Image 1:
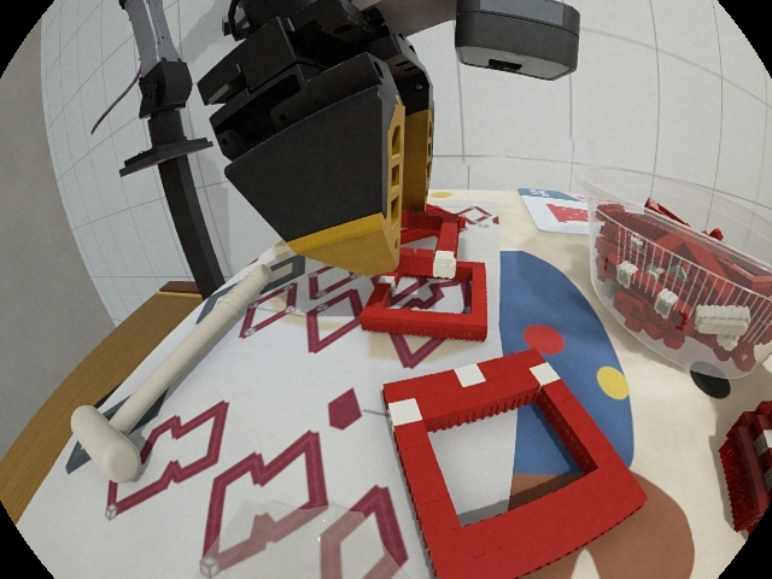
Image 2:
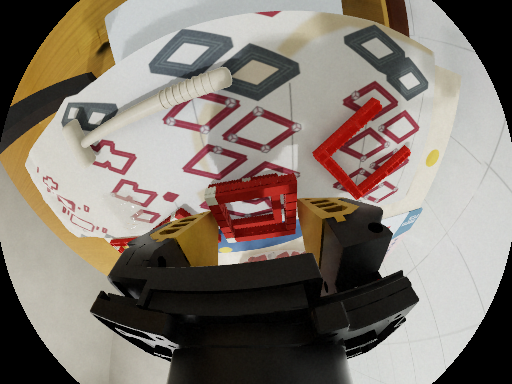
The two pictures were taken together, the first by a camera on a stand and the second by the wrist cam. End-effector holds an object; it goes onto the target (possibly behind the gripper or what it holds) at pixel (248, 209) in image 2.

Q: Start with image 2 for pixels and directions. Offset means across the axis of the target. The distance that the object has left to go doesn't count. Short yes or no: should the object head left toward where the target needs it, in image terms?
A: Yes
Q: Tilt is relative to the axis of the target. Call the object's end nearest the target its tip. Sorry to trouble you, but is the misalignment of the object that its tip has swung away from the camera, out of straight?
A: No
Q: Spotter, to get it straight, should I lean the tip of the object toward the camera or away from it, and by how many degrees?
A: Away from the camera, 3°
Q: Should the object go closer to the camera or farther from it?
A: Farther
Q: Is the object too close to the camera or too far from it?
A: Too close
